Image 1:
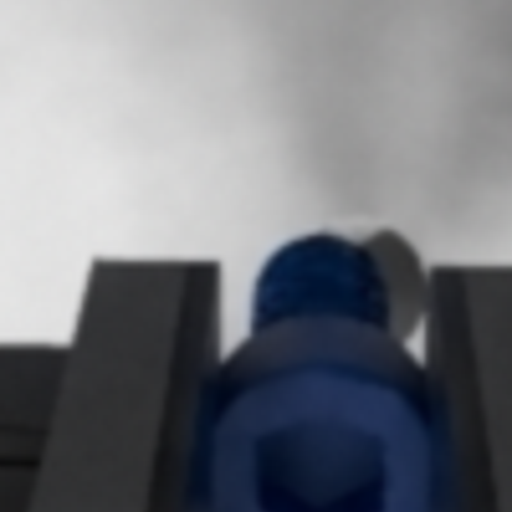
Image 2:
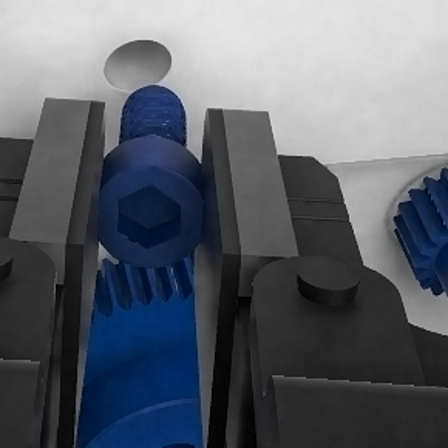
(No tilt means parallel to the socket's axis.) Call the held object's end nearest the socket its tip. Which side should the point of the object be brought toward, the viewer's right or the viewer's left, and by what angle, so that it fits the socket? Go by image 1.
The viewer's right, 13.2°
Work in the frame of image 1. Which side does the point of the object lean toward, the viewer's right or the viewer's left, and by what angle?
The viewer's left, 13.2°
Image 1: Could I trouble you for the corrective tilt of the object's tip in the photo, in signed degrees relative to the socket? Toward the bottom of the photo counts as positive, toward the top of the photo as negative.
+20.4°
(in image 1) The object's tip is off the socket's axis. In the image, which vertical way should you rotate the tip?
Down
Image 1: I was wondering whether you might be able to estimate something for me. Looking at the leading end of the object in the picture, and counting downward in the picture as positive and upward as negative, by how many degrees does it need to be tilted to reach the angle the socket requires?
+20.4°
